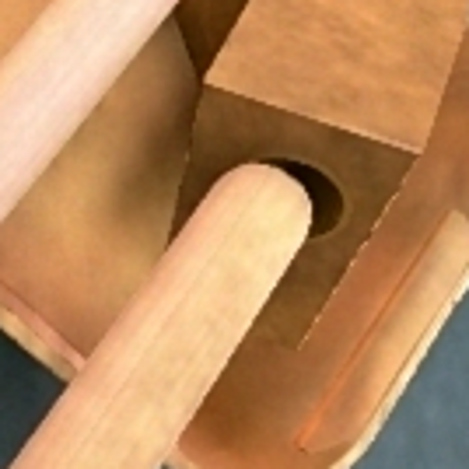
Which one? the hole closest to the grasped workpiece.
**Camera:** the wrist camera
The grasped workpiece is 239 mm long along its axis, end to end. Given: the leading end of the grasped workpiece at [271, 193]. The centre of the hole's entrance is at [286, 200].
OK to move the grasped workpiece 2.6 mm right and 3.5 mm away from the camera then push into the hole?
Not yet. Tilt the grasped workpiece's tail end 7° right, pivoting on its leading end. Then make that move, and guide it straight in.
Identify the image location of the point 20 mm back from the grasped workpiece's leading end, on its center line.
[209, 284]
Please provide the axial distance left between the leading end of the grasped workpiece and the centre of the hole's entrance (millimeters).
3.0
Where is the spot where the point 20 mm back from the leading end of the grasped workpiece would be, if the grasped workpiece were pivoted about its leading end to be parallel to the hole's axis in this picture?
[225, 292]
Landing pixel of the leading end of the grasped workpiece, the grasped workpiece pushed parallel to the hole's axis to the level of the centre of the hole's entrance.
[277, 180]
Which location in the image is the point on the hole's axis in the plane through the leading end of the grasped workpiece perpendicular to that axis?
[280, 214]
